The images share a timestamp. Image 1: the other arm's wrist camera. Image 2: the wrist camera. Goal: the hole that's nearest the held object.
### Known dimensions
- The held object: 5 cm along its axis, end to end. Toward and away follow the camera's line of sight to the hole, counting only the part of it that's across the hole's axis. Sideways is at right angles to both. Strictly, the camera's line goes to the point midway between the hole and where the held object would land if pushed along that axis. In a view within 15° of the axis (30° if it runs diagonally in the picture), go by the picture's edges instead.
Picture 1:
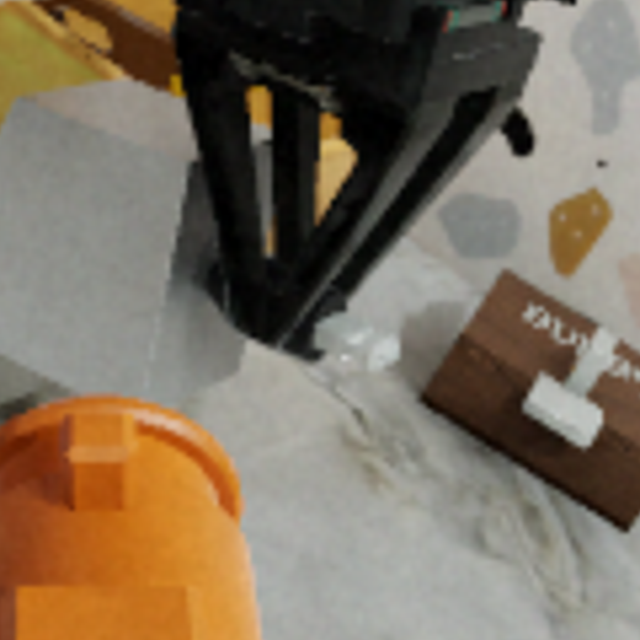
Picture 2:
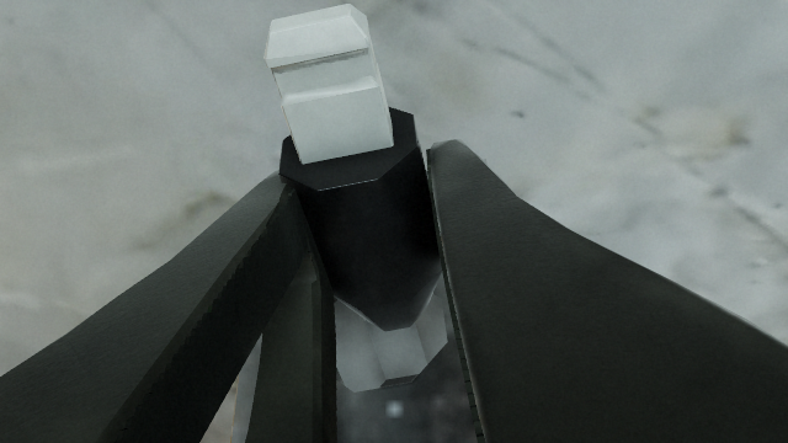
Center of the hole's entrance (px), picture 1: (219,261)
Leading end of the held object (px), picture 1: (214,276)
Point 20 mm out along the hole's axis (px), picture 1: (288,288)
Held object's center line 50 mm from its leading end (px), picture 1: (390,357)
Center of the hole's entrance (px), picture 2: (379,331)
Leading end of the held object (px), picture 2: (396,308)
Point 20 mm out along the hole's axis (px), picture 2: (348,244)
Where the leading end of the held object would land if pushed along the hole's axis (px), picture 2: (397,313)
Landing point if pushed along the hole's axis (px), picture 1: (209,274)

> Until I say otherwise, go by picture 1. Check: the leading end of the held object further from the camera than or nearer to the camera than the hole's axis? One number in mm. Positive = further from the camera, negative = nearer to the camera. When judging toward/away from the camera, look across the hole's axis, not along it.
-2

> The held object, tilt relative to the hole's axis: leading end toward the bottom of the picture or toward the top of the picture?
Up
